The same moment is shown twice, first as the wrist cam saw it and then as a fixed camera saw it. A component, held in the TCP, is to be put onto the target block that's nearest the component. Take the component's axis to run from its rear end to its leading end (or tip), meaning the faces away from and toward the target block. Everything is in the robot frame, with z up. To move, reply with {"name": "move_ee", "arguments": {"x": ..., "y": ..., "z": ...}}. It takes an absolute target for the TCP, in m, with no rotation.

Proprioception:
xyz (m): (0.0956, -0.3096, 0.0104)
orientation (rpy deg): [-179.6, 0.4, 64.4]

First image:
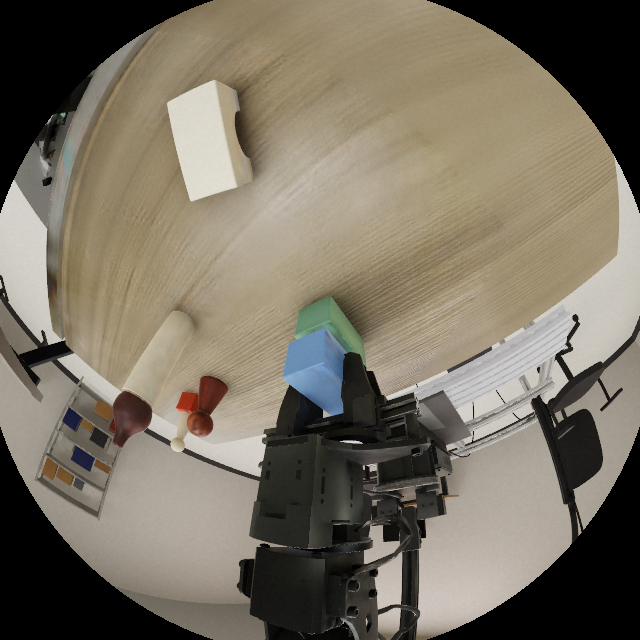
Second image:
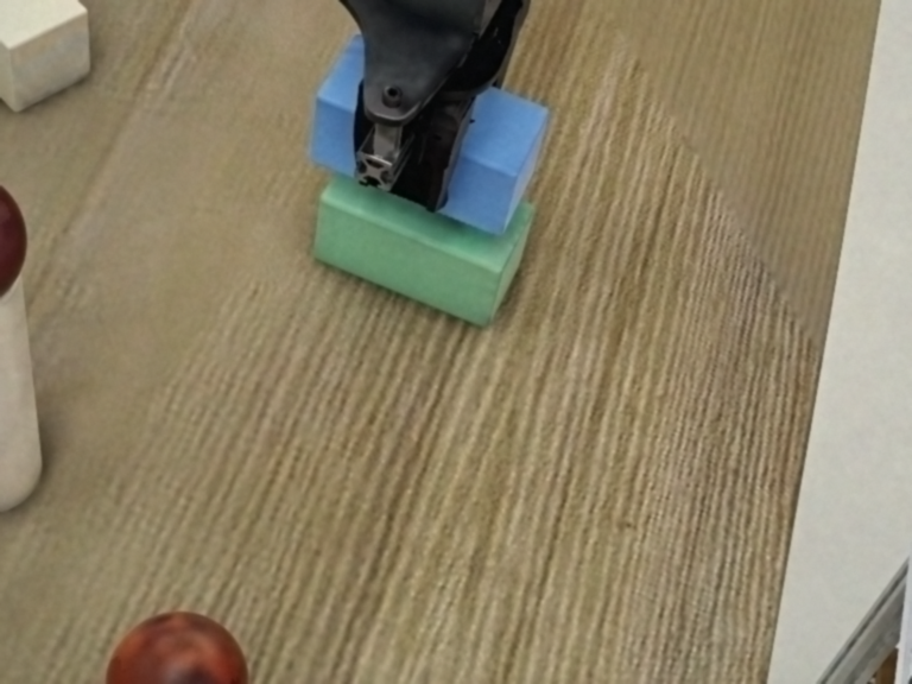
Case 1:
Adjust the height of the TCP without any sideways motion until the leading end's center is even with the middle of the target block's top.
{"name": "move_ee", "arguments": {"x": 0.0956, "y": -0.3096, "z": -0.0005}}
